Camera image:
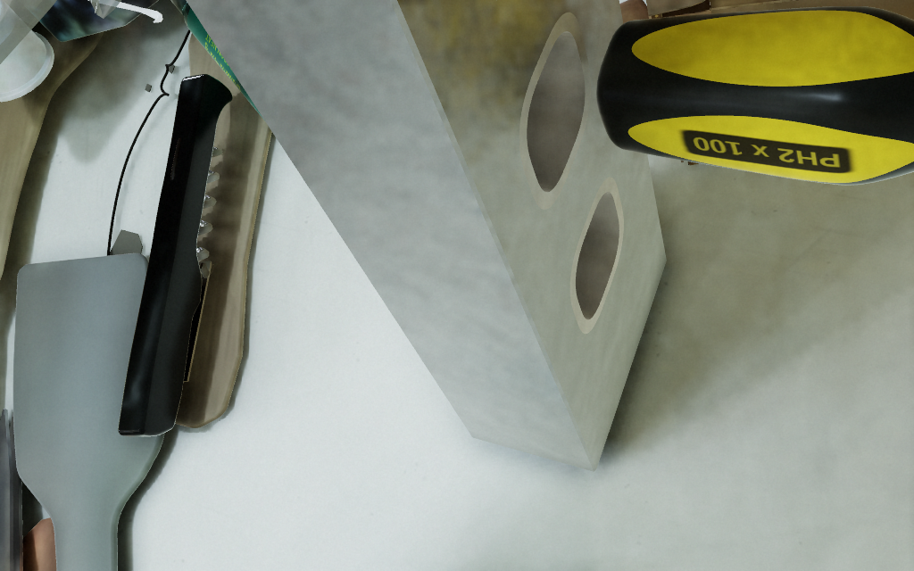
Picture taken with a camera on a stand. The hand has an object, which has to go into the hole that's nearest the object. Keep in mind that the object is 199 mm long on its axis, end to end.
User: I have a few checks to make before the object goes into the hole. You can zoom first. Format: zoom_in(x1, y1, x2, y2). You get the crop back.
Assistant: zoom_in(374, 0, 914, 540)
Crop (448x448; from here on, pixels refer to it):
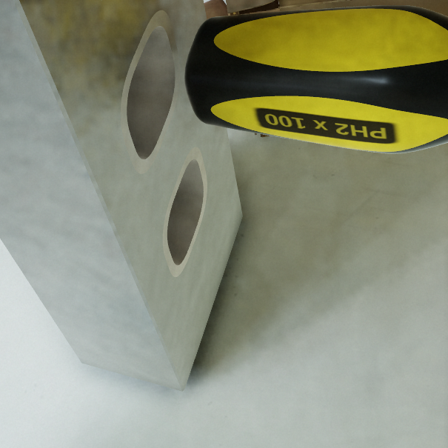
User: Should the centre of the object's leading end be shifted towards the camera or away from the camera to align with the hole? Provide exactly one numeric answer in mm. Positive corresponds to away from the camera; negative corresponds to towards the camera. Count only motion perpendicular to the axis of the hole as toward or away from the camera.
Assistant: -11
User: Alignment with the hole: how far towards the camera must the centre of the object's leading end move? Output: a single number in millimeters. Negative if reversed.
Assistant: 11
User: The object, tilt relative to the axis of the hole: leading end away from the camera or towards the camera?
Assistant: Away
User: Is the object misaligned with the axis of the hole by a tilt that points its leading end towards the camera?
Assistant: No
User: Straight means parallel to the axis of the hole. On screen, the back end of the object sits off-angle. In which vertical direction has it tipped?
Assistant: Up
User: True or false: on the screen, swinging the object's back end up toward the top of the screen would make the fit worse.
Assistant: True
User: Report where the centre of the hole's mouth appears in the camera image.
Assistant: [152, 94]
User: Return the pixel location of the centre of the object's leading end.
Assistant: [196, 70]
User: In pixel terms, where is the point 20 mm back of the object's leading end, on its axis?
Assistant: [280, 74]
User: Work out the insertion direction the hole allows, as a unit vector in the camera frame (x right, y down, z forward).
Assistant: [-0.90, -0.20, 0.39]
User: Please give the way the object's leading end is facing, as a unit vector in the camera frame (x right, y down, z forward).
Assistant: [-0.86, -0.14, 0.48]
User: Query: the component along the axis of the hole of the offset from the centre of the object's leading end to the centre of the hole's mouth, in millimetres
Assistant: 6 mm
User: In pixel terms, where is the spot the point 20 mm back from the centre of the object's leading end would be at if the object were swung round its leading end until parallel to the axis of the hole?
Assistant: [281, 81]
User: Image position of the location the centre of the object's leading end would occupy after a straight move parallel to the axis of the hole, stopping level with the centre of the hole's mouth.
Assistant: [172, 67]
